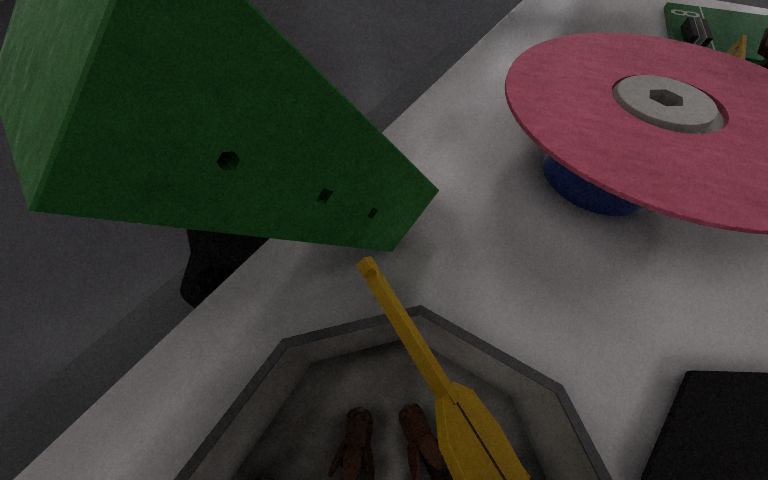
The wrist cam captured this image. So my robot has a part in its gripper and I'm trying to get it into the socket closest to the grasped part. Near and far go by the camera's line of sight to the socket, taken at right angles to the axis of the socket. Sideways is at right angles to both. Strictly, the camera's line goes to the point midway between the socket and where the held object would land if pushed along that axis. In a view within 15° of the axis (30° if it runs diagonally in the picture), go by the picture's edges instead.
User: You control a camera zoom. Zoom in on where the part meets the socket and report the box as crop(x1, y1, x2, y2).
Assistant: crop(250, 140, 430, 320)
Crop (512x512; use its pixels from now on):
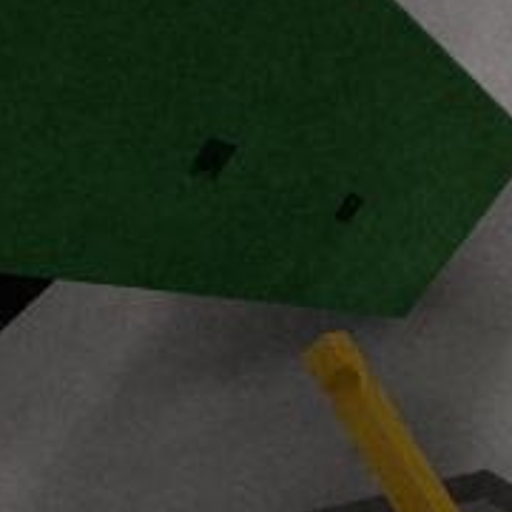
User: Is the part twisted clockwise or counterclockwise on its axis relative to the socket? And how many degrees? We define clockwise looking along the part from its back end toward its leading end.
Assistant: Hard to tell from this view: probably between 8° clockwise and 19° counterclockwise. I'd look again from closer, or from another side.
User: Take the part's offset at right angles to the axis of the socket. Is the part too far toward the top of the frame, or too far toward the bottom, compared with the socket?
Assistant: Too far toward the bottom
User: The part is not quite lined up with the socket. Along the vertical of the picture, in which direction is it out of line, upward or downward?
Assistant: Downward
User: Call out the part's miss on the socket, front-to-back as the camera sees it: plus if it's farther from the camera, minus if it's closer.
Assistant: +10 mm
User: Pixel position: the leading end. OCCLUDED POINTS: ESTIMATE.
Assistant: (323, 342)
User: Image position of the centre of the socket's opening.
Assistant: (212, 159)
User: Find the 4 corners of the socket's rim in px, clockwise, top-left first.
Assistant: (210, 136), (237, 147), (214, 181), (186, 172)
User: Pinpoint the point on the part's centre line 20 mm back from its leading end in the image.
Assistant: (405, 476)
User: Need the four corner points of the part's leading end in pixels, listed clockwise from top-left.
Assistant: (299, 354), (325, 331), (346, 330), (321, 352)
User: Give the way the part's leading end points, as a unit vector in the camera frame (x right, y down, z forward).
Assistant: [-0.52, -0.79, 0.32]
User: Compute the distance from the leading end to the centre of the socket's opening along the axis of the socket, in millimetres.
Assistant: 25 mm
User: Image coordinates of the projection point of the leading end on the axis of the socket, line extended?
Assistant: (339, 277)
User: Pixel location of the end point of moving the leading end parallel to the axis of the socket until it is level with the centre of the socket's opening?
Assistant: (207, 228)
